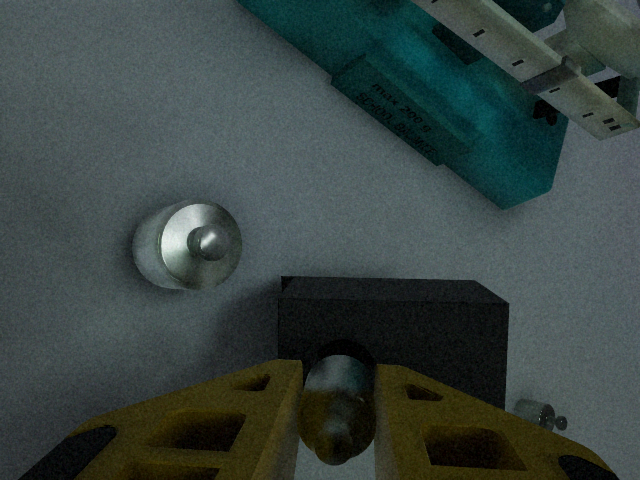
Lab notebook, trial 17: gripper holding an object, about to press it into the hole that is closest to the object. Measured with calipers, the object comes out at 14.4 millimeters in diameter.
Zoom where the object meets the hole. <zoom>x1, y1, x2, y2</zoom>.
<zoom>230, 260, 430, 460</zoom>
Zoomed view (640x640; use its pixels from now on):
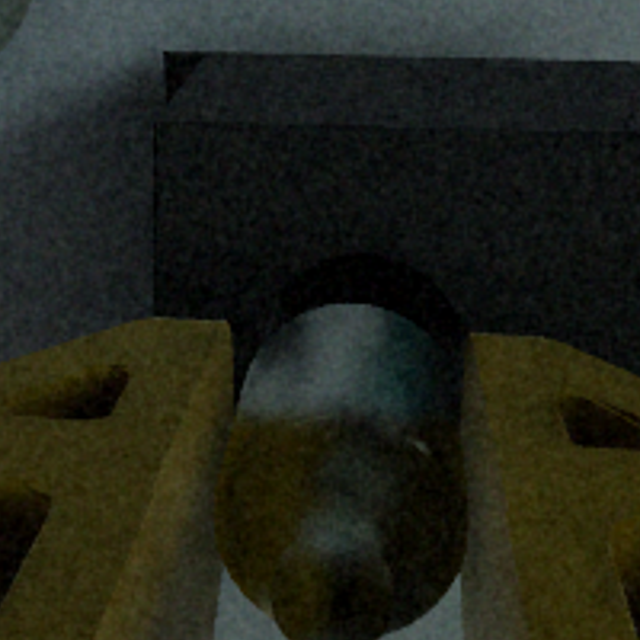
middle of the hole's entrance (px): (363, 350)
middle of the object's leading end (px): (353, 404)
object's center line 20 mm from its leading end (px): (333, 578)
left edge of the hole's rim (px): (264, 340)
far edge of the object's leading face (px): (345, 507)
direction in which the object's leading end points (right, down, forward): [0.09, -0.16, 0.98]
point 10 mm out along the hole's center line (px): (359, 399)
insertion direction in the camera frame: [0.07, -0.08, 0.99]
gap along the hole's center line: 17.6 mm
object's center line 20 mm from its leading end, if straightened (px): (340, 549)
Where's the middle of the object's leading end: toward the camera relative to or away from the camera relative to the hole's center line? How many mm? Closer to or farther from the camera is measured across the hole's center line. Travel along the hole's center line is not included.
toward, 2.6 mm
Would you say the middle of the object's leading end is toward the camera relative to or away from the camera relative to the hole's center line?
toward
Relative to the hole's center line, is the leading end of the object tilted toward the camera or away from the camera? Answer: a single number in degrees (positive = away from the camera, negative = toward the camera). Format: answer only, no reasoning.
-5
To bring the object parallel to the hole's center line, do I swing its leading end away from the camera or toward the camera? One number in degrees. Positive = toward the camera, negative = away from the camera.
-5
